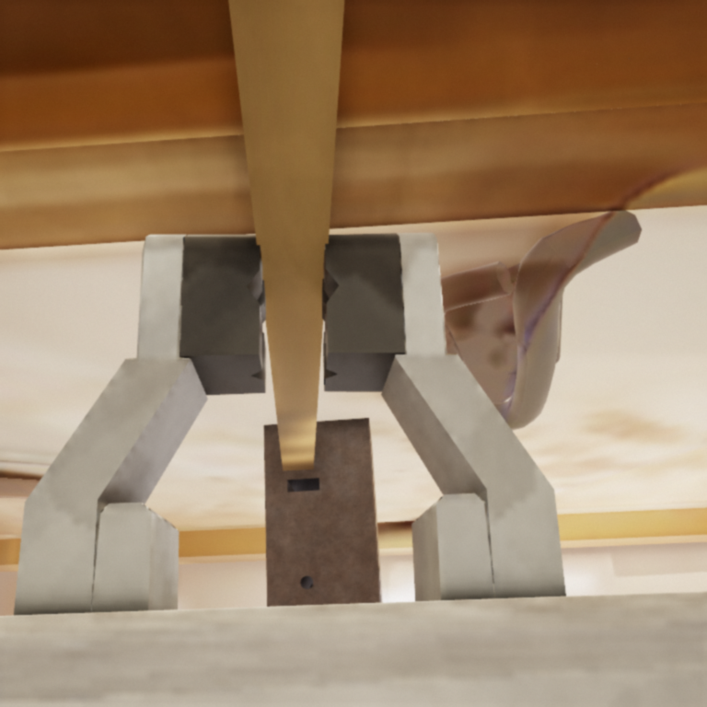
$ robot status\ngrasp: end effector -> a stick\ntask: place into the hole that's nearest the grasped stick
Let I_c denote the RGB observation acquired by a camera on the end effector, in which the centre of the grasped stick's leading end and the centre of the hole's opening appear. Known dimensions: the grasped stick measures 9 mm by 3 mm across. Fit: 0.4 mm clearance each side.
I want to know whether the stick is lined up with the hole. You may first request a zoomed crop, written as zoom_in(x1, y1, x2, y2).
zoom_in(250, 400, 350, 500)
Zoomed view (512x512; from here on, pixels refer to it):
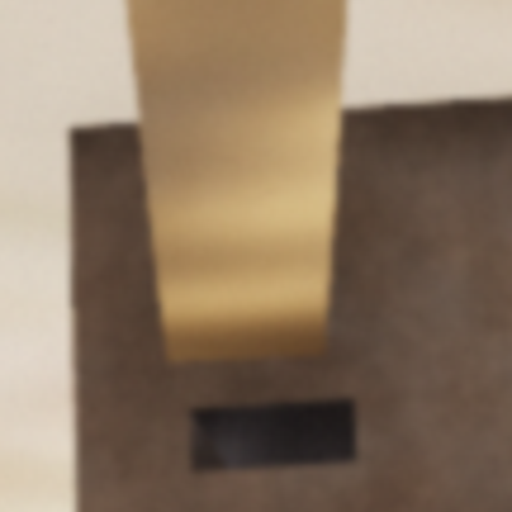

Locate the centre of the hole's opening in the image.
[273, 435]

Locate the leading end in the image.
[245, 332]

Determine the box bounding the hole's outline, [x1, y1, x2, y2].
[189, 398, 356, 472]

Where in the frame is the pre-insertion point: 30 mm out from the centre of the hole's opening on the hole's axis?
[210, 326]

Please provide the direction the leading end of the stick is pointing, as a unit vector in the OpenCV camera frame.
[-0.06, 0.33, 0.94]

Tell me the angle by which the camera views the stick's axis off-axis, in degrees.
12

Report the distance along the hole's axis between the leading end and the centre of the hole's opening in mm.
Unclear when looking along the axis: about 0 to 12 mm. A look from the side would help.

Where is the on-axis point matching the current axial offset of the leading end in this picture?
[257, 407]

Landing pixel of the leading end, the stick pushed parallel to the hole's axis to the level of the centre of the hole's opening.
[261, 363]

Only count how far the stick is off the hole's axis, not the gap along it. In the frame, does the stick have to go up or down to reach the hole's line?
It has to go down in the frame.

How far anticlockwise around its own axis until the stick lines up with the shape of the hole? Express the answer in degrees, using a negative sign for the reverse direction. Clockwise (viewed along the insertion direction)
0

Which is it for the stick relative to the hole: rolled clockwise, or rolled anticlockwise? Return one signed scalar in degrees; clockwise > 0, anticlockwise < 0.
0

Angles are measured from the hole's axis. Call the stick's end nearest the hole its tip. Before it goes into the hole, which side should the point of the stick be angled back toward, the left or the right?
It should be angled back toward the right.

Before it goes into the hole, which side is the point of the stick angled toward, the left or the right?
It's angled toward the left.

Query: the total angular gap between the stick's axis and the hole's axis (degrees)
6
